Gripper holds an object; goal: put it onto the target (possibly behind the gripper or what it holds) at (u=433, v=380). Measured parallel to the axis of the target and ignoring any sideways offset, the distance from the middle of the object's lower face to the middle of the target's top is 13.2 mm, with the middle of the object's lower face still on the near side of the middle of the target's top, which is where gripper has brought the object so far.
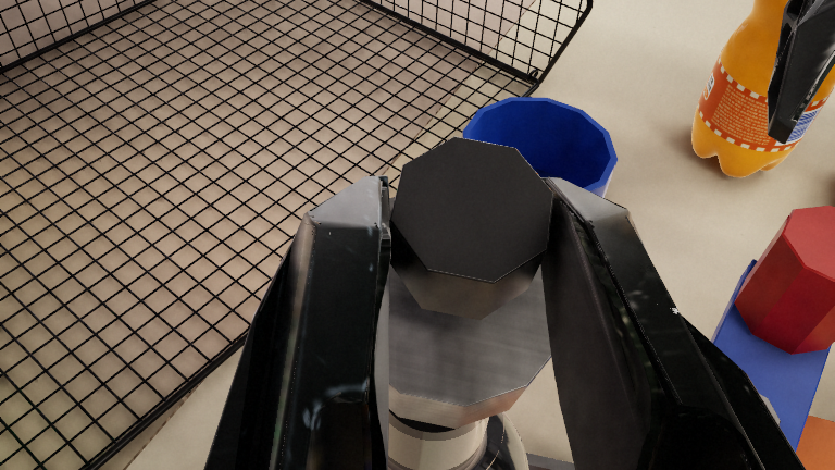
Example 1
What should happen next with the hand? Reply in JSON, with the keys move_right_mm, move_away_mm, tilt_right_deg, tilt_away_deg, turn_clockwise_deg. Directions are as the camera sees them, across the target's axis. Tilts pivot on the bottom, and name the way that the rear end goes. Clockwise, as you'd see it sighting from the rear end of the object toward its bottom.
{"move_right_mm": -0.8, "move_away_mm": -5.4, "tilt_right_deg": -2, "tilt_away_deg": 15, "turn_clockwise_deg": 0}
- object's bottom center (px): (445, 321)
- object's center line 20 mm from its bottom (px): (455, 281)
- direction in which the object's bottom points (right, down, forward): [-0.04, 0.43, 0.90]
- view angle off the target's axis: 28.7°
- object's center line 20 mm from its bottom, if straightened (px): (454, 254)
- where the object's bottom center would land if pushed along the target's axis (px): (440, 357)
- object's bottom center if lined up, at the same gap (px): (437, 345)
